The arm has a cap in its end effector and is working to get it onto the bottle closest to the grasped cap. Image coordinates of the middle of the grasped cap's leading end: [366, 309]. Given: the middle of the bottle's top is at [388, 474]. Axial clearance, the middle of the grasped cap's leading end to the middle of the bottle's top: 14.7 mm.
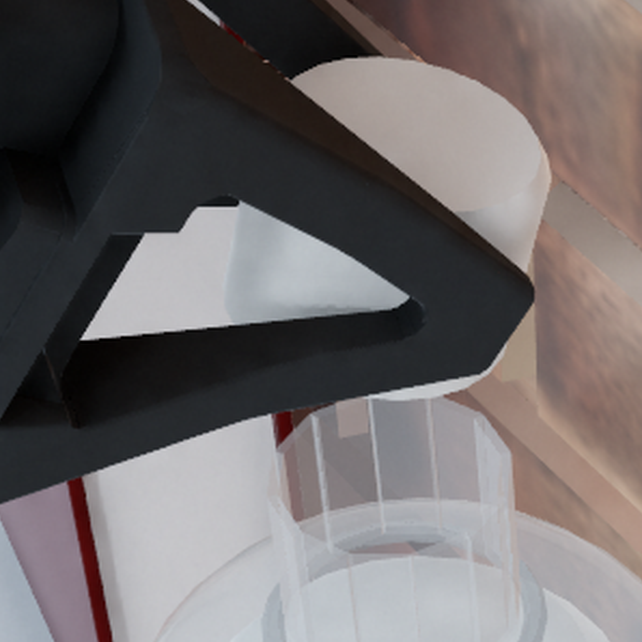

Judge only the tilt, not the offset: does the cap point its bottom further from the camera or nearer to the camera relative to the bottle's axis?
nearer

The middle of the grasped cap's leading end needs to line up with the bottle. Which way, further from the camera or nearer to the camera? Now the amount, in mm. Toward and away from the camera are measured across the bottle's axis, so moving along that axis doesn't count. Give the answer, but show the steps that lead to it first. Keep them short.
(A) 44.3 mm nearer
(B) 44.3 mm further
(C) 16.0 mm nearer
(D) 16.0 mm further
Bottom at [366, 309], bottle at [388, 474]
Gap along the axis ≈ 14.7 mm
Pushed straight on, it lands at [375, 391]
Its miss has a component of 84.0 px further from the camera
Scale that way ≈ 5.25 px/mm
Offset = 84.0 / 5.25 = 16.0 mm
So: C
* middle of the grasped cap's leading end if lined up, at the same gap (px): [380, 392]
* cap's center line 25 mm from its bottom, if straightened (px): [350, 163]
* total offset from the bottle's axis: 16.0 mm
